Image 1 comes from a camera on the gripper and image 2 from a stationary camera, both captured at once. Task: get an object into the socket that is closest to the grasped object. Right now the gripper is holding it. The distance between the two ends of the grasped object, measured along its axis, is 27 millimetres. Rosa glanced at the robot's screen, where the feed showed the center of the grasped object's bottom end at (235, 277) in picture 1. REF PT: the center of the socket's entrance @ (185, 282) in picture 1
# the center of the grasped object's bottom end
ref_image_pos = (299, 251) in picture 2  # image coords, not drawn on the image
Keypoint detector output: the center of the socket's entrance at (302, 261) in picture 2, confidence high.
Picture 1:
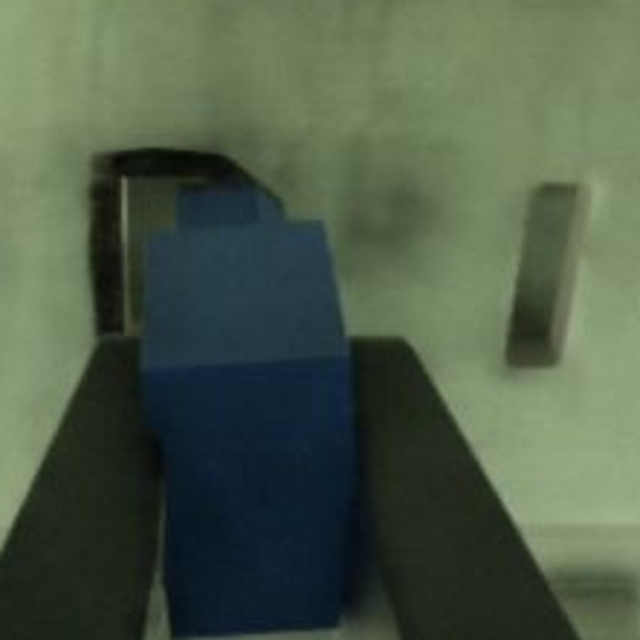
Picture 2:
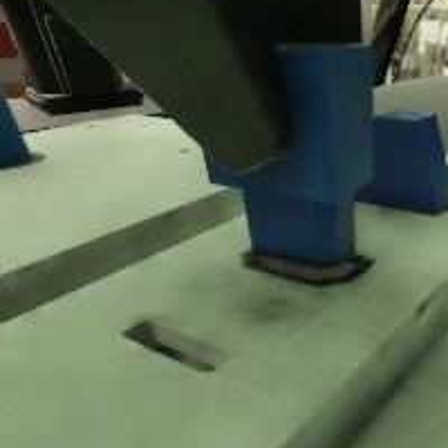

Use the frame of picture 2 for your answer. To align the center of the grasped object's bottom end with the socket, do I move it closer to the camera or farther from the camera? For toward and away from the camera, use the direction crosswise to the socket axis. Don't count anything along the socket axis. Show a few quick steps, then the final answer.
Picture 2: leading end at (299, 251), socket at (302, 261)
Picture 1: leading end at (235, 277), socket at (185, 282)
Let g be the gap along the axis, d the offset away from picture 2's camera, and s the offset to the right in picture 2
s ≈ -0.4 mm
In picture 2 it looks 1.5 mm out along the axis: 0.91 g + 0.42 d = 1.5
In picture 1 it looks 3.8 mm across the axis (right is positive): -0.77 d - 0.63 s = 3.8
Solving: g = 3.8 mm, d = -4.6 mm
=> farther

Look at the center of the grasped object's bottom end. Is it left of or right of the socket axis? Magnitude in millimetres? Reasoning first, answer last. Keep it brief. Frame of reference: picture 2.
Leading end at (299, 251), socket at (302, 261)
Gap along the axis ≈ 3.8 mm
Pushed straight in, it lands at (301, 273)
Its miss has a component of 2.2 px left
Scale that way ≈ 5.88 px/mm
Offset = 2.2 / 5.88 = 0.4 mm
=> 0.4 mm left

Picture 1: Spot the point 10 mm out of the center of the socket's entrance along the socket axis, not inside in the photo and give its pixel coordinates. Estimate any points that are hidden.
(185, 352)

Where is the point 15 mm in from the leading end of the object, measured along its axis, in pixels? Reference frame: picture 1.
(245, 393)

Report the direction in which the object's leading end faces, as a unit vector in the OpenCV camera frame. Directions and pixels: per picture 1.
[-0.03, -0.55, 0.84]

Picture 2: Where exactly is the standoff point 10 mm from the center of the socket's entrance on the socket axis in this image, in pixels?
(296, 202)

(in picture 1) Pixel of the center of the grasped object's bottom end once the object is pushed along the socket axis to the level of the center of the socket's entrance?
(234, 253)
